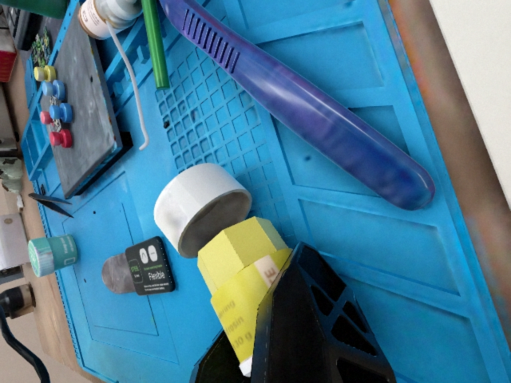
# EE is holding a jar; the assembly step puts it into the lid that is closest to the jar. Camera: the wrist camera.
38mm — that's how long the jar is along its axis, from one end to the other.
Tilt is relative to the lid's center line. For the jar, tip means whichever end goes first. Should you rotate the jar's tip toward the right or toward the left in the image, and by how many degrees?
Toward the left, 11°
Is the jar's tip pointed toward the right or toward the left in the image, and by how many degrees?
Toward the right, 11°
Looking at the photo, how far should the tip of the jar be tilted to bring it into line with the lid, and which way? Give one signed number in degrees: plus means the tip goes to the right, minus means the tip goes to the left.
-11°
